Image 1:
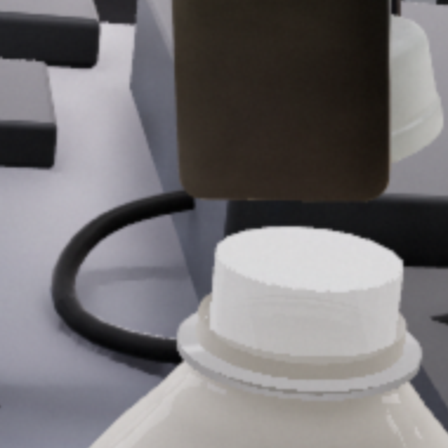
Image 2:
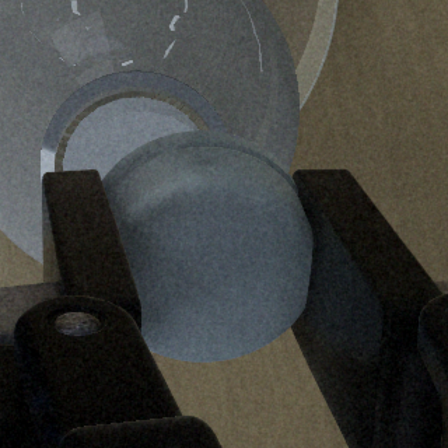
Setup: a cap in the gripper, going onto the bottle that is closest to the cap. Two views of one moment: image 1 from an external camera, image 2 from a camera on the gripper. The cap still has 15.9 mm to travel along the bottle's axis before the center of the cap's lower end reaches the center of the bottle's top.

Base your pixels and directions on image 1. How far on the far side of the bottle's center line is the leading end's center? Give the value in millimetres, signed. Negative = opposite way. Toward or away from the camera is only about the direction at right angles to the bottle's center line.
-6

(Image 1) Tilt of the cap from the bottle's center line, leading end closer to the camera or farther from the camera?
Farther

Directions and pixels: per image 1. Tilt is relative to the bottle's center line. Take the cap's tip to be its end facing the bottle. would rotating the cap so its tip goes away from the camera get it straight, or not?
no

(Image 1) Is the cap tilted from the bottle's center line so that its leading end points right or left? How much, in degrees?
14 deg right

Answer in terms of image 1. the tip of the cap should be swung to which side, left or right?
left
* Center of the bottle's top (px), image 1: (310, 256)
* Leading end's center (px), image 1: (320, 139)
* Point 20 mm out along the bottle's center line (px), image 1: (328, 93)
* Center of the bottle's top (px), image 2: (141, 187)
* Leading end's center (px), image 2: (193, 225)
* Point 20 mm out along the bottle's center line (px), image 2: (152, 234)
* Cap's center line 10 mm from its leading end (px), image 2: (207, 269)
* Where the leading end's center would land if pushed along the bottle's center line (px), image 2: (181, 188)
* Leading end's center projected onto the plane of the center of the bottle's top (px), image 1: (305, 272)

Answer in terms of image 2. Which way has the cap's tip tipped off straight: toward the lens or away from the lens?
Toward the lens, by 15°.

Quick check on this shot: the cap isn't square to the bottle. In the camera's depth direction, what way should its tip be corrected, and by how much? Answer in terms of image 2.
Away from the camera, 15°
